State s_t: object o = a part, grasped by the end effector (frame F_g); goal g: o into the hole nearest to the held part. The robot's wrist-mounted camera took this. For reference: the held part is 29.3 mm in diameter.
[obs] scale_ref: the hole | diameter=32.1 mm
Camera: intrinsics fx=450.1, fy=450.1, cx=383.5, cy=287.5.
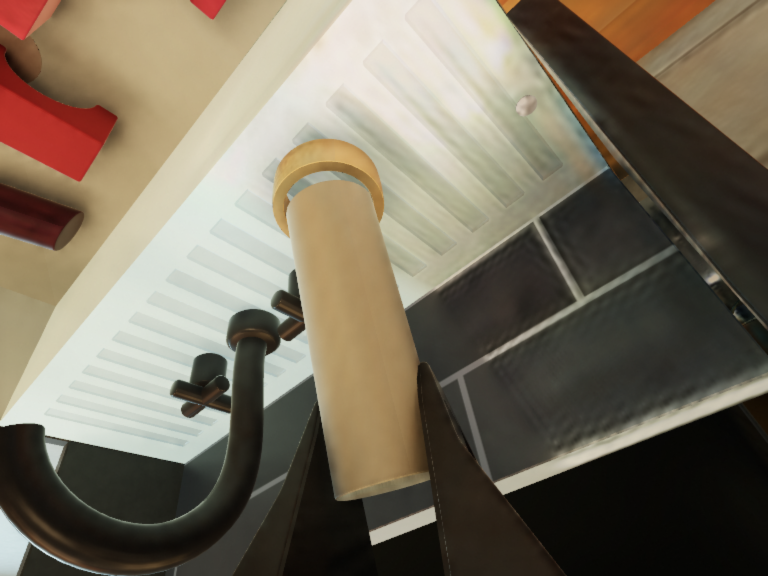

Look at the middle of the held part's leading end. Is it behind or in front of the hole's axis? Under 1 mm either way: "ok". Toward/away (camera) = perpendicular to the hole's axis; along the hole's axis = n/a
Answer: in front

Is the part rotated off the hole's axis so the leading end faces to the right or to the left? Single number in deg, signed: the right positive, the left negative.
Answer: -7

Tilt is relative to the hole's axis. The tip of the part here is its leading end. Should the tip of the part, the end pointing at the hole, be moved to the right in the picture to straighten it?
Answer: Yes

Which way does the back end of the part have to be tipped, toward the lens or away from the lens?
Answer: Toward the lens

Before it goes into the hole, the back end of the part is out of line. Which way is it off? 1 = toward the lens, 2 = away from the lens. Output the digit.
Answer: 2
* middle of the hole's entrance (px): [329, 210]
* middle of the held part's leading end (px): [330, 209]
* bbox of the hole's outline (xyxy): [284, 171, 373, 243]
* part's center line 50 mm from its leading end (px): [361, 344]
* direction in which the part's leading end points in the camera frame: [-0.23, -0.85, 0.47]
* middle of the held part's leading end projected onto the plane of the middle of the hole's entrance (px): [328, 192]
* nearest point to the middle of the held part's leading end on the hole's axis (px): [330, 227]
